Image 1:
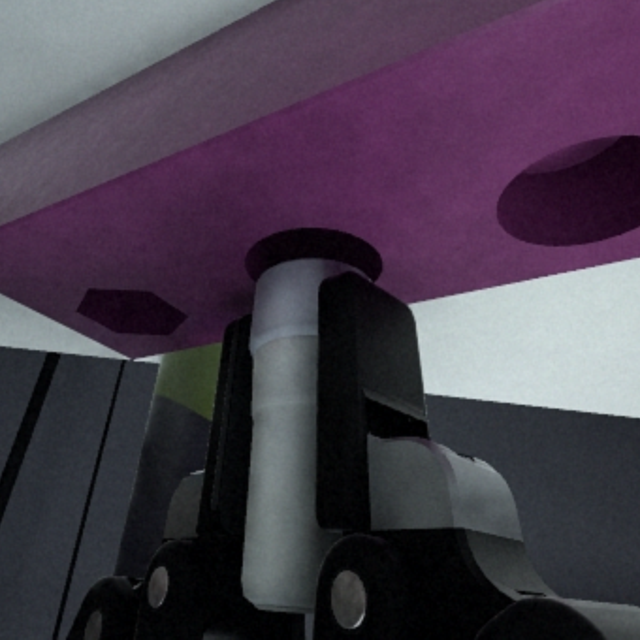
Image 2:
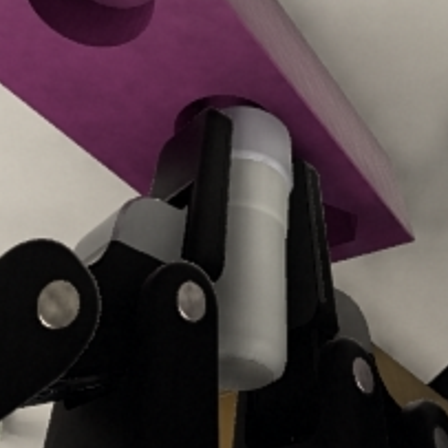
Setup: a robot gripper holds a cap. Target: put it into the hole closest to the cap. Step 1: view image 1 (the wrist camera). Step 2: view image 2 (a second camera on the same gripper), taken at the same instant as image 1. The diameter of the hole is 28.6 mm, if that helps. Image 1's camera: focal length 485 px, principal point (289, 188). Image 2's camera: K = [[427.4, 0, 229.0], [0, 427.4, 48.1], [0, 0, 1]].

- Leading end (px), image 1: (315, 289)
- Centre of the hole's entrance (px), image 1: (313, 267)
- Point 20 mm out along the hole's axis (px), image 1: (311, 363)
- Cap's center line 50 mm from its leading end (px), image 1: (306, 596)
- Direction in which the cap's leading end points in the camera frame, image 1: [0.06, -0.76, 0.65]
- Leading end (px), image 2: (242, 139)
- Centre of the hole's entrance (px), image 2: (225, 134)
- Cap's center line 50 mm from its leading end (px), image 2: (229, 364)
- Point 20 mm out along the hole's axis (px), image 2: (220, 198)
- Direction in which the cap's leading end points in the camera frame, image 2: [0.07, -0.60, 0.80]
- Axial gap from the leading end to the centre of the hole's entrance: 2.5 mm
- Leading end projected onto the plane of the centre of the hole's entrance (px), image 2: (242, 132)
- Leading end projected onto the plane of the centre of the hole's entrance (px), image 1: (315, 279)

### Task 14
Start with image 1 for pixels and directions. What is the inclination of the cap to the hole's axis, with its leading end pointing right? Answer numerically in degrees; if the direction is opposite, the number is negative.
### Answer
1

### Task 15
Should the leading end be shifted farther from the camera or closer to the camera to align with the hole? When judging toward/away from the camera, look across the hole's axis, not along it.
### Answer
Closer
